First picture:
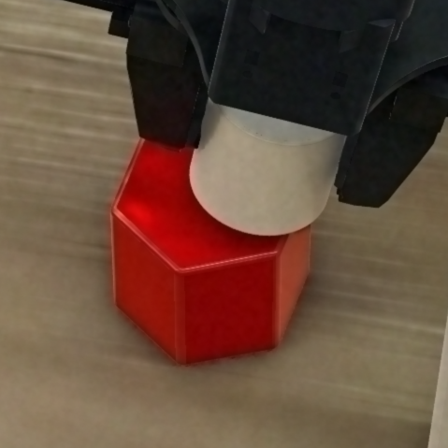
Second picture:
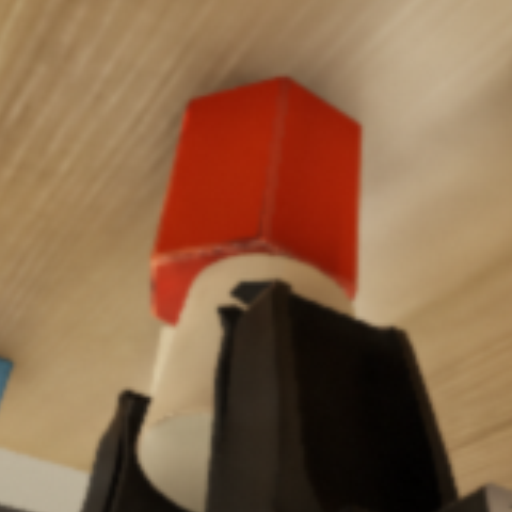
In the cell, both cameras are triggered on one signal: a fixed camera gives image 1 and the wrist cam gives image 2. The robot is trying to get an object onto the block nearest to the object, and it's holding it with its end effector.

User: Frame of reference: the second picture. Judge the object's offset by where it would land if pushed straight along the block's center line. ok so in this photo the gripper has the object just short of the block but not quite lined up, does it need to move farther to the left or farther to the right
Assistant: farther to the left

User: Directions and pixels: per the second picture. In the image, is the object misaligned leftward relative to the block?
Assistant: No

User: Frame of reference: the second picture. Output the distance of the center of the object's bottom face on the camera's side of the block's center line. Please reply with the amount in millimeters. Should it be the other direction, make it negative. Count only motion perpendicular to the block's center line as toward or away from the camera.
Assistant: 9

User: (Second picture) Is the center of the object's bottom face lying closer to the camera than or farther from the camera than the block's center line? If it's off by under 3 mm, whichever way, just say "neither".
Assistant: closer

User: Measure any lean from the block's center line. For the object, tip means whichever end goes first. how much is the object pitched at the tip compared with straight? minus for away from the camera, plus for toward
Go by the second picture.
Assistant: -11.7°

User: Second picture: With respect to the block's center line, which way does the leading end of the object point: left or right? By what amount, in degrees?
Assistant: right, 5.4°

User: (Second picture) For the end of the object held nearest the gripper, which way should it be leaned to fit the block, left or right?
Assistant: right
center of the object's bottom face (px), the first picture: (259, 182)
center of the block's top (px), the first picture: (211, 190)
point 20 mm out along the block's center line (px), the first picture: (210, 138)
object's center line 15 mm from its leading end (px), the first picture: (271, 134)
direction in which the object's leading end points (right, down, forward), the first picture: [-0.10, 0.59, 0.80]
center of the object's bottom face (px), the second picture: (271, 313)
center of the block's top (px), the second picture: (248, 305)
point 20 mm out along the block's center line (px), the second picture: (233, 414)
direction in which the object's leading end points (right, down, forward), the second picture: [0.18, -0.54, 0.82]
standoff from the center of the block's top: 6 mm
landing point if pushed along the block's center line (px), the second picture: (275, 283)
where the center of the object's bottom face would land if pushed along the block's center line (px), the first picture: (259, 197)
